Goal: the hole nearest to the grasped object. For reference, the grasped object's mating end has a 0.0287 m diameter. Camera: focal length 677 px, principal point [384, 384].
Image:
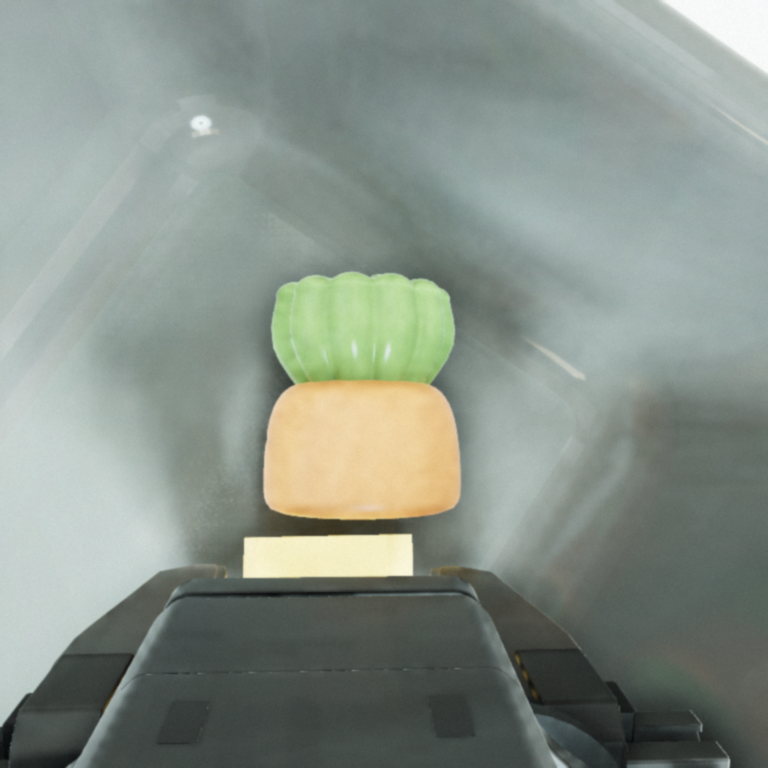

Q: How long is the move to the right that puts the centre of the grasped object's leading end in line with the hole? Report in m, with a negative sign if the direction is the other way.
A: +0.0064
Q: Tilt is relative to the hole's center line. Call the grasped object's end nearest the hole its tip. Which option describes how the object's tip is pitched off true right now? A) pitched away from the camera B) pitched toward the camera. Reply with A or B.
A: A
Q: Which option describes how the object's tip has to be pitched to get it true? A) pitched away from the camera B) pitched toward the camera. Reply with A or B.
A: B
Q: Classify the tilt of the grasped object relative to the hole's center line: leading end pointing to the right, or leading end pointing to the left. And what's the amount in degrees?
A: 1° left
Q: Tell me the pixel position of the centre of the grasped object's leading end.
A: [327, 535]
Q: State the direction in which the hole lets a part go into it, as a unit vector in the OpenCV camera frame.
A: [-0.01, -1.00, 0.08]
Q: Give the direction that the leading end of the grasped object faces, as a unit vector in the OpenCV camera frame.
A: [-0.03, -0.98, 0.22]
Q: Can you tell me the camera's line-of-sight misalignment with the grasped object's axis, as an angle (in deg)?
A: 90
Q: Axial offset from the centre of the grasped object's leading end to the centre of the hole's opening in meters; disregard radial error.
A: 0.0048 m
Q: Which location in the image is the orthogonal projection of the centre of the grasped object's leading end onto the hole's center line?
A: [362, 534]
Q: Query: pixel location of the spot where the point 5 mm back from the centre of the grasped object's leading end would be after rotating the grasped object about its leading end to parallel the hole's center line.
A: [327, 563]
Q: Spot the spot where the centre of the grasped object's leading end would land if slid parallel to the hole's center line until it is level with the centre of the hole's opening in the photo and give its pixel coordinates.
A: [327, 509]
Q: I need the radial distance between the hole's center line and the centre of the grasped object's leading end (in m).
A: 0.0064
